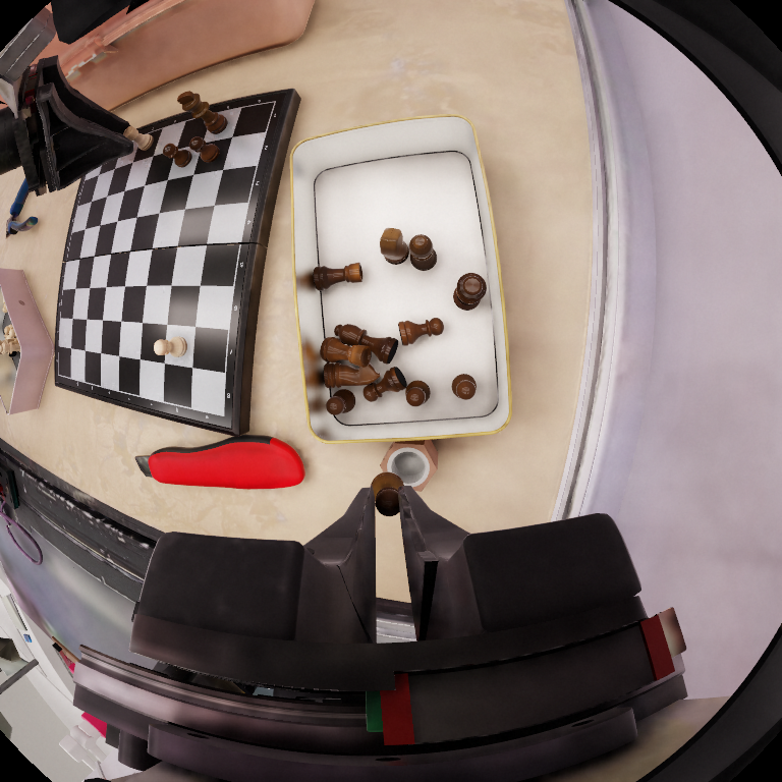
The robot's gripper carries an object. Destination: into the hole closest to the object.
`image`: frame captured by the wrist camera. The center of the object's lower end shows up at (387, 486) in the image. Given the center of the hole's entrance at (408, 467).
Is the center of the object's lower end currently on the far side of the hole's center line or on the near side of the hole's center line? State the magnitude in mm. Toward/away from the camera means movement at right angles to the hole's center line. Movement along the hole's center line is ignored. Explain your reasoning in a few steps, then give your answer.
Leading end at (387, 486), hole at (408, 467)
Gap along the axis ≈ 46.7 mm
Pushed straight in, it lands at (398, 457)
Its miss has a component of 6.9 px to the near side
Scale that way ≈ 1.54 px/mm
Offset = 6.9 / 1.54 = 4.5 mm
Final answer: near side, 4.5 mm
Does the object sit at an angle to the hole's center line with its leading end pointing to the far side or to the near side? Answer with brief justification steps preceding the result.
Leading end at (387, 486)
20 mm back along its center line: (388, 500)
If it were straight, that would be at (380, 504)
The difference has a component of 6.0 px to the near side
At about 2.05 px/mm, that's 6.0 / 2.05 = 2.9 mm
Its rear end leans asin(2.9 / 20) = 8° that way, so its leading end points to the far side
Final answer: far side
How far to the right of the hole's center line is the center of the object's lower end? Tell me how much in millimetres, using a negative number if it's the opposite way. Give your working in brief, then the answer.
Leading end at (387, 486), hole at (408, 467)
Gap along the axis ≈ 46.7 mm
Pushed straight in, it lands at (398, 457)
Its miss has a component of 12.1 px left
Scale that way ≈ 1.64 px/mm
Offset = 12.1 / 1.64 = 7.4 mm
Final answer: -7.4
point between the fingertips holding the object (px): (387, 480)
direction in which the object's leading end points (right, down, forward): [-0.05, -0.03, 1.00]
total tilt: 12°
